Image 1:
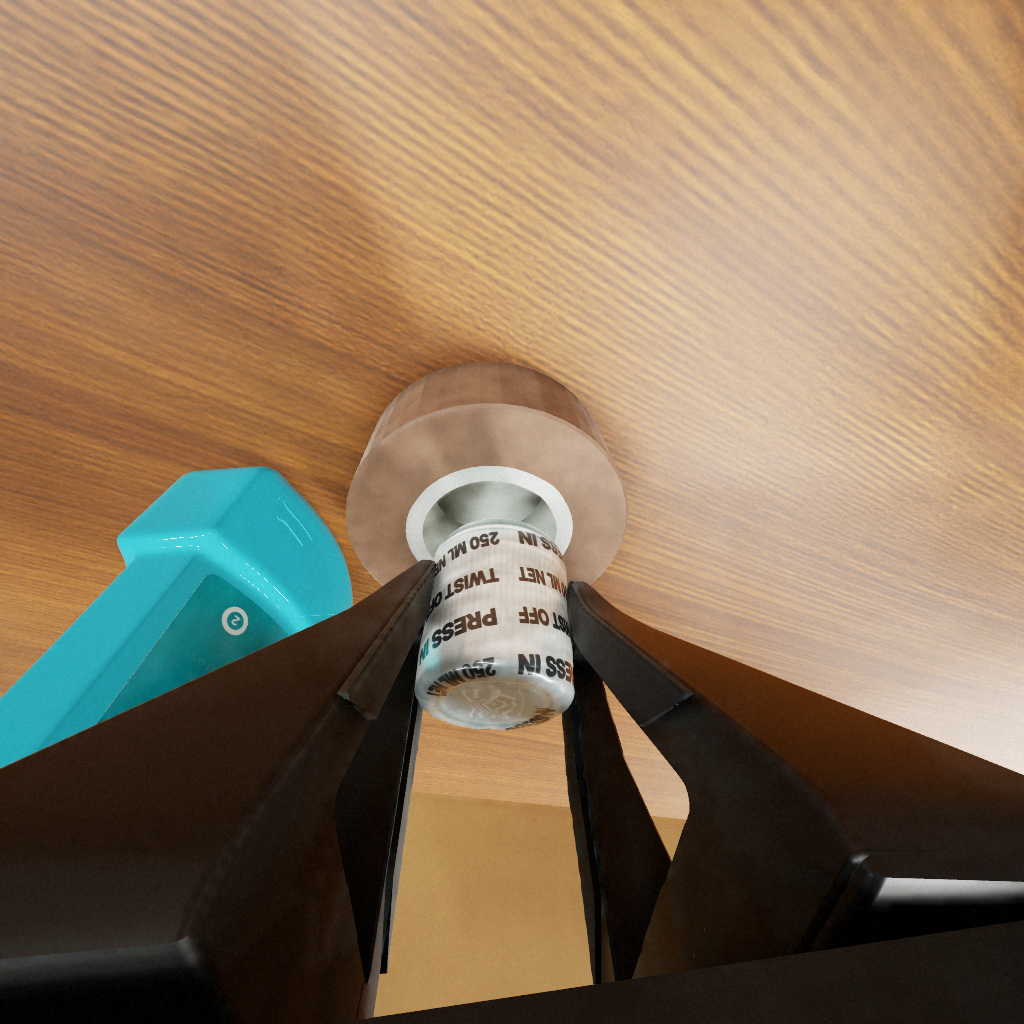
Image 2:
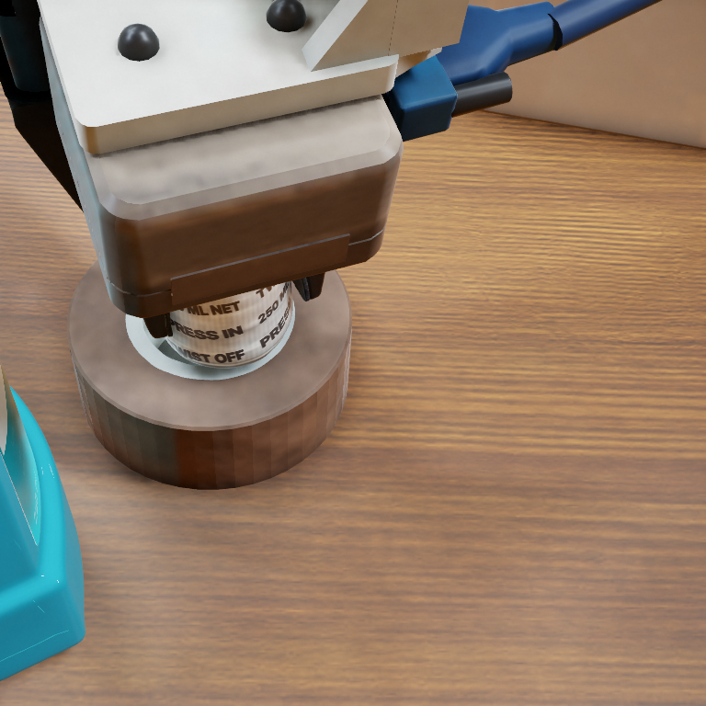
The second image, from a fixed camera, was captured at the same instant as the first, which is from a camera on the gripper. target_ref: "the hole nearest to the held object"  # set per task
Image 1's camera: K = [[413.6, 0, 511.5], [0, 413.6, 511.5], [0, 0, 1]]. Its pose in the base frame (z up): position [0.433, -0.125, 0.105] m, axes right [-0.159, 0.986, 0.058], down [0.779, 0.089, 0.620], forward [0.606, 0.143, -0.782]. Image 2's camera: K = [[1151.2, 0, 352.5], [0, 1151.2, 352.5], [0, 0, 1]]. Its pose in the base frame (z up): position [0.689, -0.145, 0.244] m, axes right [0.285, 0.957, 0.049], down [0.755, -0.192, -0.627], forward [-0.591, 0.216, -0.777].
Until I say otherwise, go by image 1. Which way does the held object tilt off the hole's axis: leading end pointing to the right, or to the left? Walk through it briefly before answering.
Leading end at (499,558)
30 mm back along its center line: (495,672)
If it were straight, that would be at (504,665)
The difference has a component of 8.5 px to the left
At about 4.95 px/mm, that's 8.5 / 4.95 = 1.7 mm
Its tail end leans asin(1.7 / 30) = 3° that way, so its leading end points to the right
=> Right
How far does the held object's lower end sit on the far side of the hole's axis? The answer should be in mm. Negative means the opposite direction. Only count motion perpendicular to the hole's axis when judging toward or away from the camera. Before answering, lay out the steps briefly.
Image 1: leading end at (499,558), hole at (490,535)
Image 2: leading end at (226,317), hole at (210,313)
Let g be the gap along the axis, d the offset away from image 1's camera, and s the offset to the right in image 1
s ≈ 2.1 mm
In image 1 it looks 6.0 mm out along the axis: 0.66 g + 0.75 d - 0.01 s = 6.0
In image 2 it looks -1.3 mm out along the axis: 0.66 g - 0.72 d + 0.24 s = -1.3
Solving: g = 3.1 mm, d = 5.3 mm
=> 5.3
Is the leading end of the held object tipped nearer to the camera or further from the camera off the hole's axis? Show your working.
If it were straight, the held object would be seen about 45° from end-on
It's seen about 51° from end-on
Its tail end leans 51 - 45 = 6° further from the camera, so its leading end points nearer to the camera
=> Nearer
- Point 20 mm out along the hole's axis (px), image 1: (491,597)
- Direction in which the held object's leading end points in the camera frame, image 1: [0.00, -0.70, 0.72]
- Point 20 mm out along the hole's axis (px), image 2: (206,257)
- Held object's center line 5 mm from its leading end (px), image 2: (225,306)
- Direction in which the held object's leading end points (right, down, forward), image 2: [-0.04, 0.53, 0.84]
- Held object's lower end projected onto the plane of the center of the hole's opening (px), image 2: (226,325)
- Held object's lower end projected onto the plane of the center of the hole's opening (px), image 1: (498,550)
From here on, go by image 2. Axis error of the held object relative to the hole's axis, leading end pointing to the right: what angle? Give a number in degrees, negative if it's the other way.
1
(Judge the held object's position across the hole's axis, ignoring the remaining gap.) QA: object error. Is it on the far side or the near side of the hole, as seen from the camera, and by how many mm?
Near side, 4.4 mm
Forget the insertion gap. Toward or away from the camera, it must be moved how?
Away from the camera
